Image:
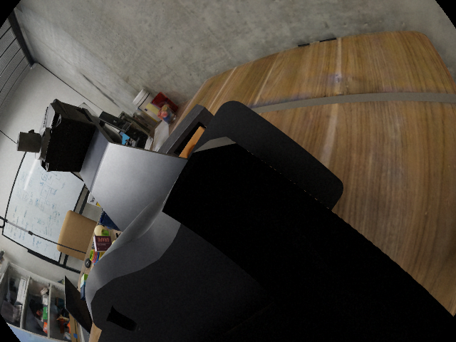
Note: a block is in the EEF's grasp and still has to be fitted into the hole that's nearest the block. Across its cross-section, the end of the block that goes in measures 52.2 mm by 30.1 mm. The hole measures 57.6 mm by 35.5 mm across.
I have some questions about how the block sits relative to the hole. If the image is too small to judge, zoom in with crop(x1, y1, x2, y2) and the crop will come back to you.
crop(130, 100, 230, 200)
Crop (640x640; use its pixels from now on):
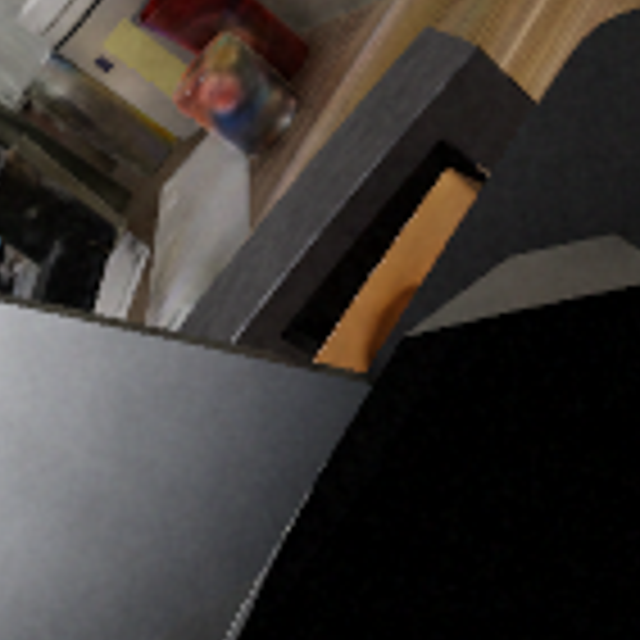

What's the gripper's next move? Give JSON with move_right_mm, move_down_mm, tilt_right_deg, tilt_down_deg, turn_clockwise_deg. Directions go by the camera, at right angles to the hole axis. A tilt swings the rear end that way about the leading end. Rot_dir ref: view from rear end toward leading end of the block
{"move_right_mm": 2.9, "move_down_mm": 2.8, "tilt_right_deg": 2, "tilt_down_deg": -5, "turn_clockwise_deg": 8}
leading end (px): [434, 295]
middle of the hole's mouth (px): [419, 277]
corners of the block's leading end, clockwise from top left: [451, 157], [559, 228], [419, 420], [307, 365]
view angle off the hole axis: 26.7°
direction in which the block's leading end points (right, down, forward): [-0.44, -0.52, 0.73]
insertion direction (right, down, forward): [-0.47, -0.44, 0.77]
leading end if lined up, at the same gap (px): [448, 305]
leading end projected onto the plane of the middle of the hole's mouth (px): [406, 268]
